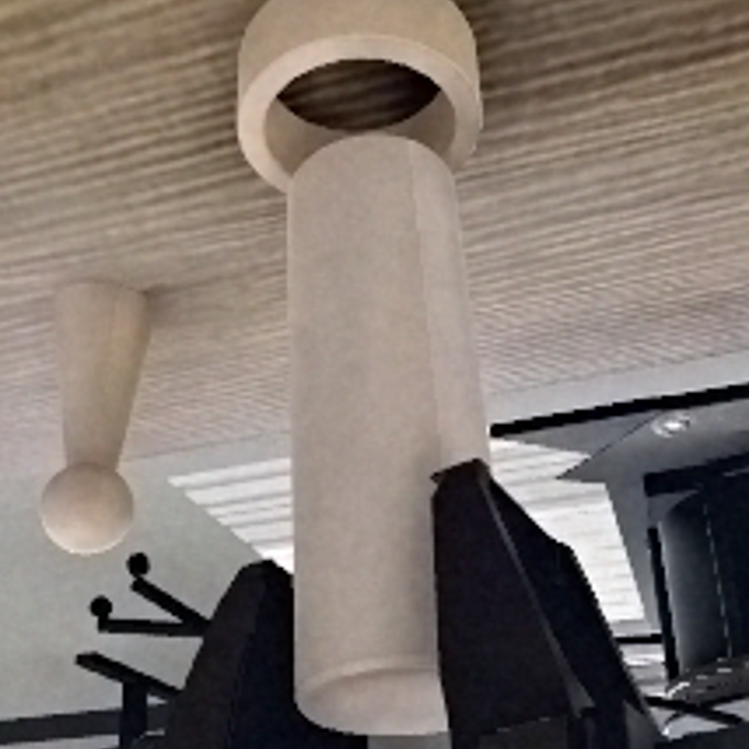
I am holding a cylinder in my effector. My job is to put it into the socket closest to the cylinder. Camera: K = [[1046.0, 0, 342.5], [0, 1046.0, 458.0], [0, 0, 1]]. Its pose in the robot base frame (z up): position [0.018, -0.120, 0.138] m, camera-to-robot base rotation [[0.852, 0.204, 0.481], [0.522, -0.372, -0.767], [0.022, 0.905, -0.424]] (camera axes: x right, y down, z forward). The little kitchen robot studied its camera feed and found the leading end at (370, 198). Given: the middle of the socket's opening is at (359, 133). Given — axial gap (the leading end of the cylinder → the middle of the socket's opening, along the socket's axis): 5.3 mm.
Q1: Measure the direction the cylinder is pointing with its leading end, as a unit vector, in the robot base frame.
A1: [0.03, -0.10, -0.99]

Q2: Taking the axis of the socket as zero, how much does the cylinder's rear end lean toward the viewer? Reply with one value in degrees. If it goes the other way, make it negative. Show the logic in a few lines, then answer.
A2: Leading end at (370, 198)
50 mm back along its center line: (389, 444)
If it were straight, that would be at (381, 460)
The difference has a component of 13.9 px toward the viewer
At about 2.84 px/mm, that's 13.9 / 2.84 = 4.9 mm
Its rear end leans asin(4.9 / 50) = 6° that way, so its leading end points away from the viewer
=> 6

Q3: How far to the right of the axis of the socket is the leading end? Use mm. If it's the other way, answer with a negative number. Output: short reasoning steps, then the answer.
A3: Leading end at (370, 198), socket at (359, 133)
Gap along the axis ≈ 5.3 mm
Pushed straight in, it lands at (369, 174)
Its miss has a component of 8.4 px to the right
Scale that way ≈ 5.85 px/mm
Offset = 8.4 / 5.85 = 1.4 mm
=> 1.4

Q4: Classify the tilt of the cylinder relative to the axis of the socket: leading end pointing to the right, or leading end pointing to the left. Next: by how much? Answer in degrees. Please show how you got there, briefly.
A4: Leading end at (370, 198)
50 mm back along its center line: (389, 444)
If it were straight, that would be at (381, 460)
The difference has a component of 8.3 px to the right
At about 6.63 px/mm, that's 8.3 / 6.63 = 1.3 mm
Its rear end leans asin(1.3 / 50) = 1° that way, so its leading end points to the left
=> Left, 1°

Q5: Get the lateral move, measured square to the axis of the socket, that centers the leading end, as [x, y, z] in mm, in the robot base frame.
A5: [-7.0, 7.8, 0.0]

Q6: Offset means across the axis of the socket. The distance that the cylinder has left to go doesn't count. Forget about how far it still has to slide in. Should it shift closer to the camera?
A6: Yes

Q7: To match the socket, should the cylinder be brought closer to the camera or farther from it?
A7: Closer
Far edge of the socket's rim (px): (362, 195)
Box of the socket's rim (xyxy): [263, 60, 455, 195]
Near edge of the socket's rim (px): (356, 59)
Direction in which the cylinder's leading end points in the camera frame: [-0.04, -0.86, 0.51]
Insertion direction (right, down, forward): [-0.02, -0.91, 0.42]
